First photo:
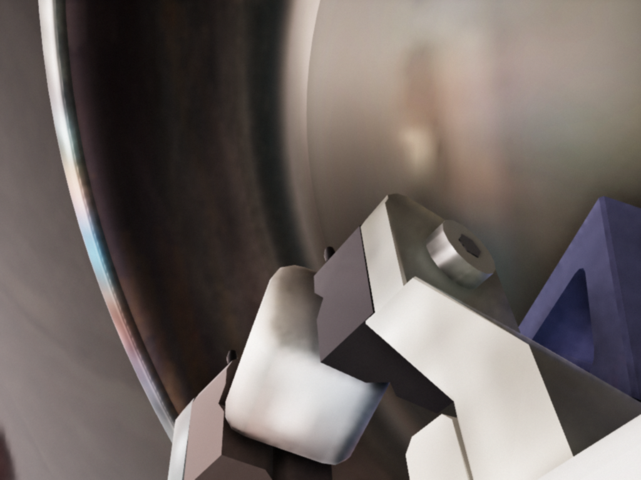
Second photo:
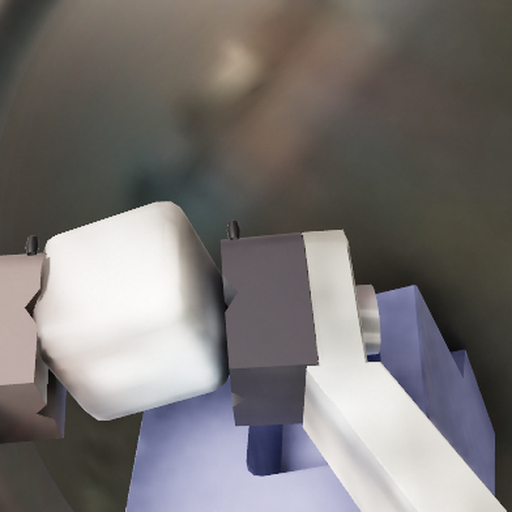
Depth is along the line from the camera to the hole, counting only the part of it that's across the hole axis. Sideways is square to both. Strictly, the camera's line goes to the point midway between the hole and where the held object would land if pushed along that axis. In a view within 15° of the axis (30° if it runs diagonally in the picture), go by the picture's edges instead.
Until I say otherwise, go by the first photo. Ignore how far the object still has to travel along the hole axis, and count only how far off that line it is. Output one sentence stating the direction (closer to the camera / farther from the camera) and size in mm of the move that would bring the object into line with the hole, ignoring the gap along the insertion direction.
Move it 5.4 mm closer to the camera.

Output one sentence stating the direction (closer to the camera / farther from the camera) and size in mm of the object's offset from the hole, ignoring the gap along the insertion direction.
The object is 5.4 mm farther from the camera.

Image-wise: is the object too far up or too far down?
Too far down

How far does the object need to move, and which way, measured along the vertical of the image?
10.9 mm toward the top

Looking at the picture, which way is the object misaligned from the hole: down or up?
Down

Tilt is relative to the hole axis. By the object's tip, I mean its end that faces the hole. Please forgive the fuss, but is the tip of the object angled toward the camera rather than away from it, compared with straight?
No

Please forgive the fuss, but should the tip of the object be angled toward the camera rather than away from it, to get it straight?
Yes
